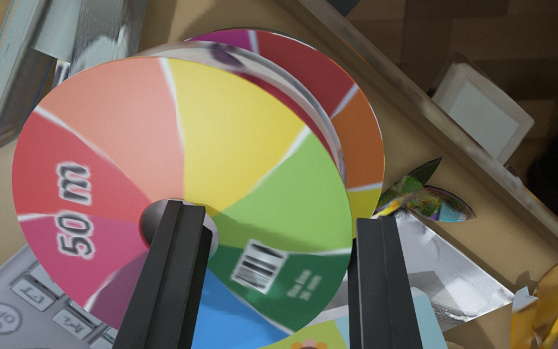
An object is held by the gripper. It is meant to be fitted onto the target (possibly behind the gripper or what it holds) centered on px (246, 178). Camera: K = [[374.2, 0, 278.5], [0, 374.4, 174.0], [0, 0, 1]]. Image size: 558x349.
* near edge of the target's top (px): [283, 34]
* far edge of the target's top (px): [217, 286]
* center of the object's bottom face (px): [209, 182]
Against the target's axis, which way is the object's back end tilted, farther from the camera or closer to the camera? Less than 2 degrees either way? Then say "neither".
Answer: farther
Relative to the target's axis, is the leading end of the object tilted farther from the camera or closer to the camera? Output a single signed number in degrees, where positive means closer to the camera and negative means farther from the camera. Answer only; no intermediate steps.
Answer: 5
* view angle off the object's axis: 32 degrees
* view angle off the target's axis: 24 degrees
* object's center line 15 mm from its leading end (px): [199, 199]
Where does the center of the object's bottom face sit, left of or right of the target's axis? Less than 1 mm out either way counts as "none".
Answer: left
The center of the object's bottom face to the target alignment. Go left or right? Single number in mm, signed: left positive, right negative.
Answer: -15.6
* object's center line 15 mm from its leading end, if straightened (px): [204, 198]
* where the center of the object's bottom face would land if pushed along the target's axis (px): [212, 174]
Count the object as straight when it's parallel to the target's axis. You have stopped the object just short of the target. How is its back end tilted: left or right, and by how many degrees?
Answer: Left, 6°
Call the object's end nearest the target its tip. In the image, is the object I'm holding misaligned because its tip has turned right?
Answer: Yes
